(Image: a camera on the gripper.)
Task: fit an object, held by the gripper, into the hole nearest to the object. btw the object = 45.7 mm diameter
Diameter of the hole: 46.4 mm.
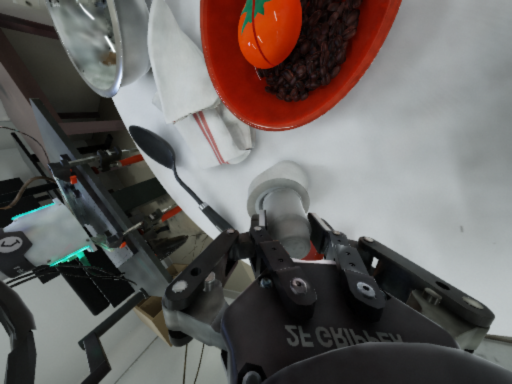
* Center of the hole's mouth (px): (278, 206)
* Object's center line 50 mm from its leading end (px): (288, 232)
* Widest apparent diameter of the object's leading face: 39 px
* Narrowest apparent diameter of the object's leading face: 34 px
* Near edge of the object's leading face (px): (278, 187)
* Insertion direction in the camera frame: [0.00, -0.52, 0.86]
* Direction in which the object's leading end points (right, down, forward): [0.03, -0.41, 0.91]
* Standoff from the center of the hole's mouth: 2.8 mm
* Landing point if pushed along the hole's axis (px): (281, 203)
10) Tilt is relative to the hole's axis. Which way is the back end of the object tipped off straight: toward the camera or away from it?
The back end is tipped toward the camera.
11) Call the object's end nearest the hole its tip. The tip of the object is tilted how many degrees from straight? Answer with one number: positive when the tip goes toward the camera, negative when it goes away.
-7.2°
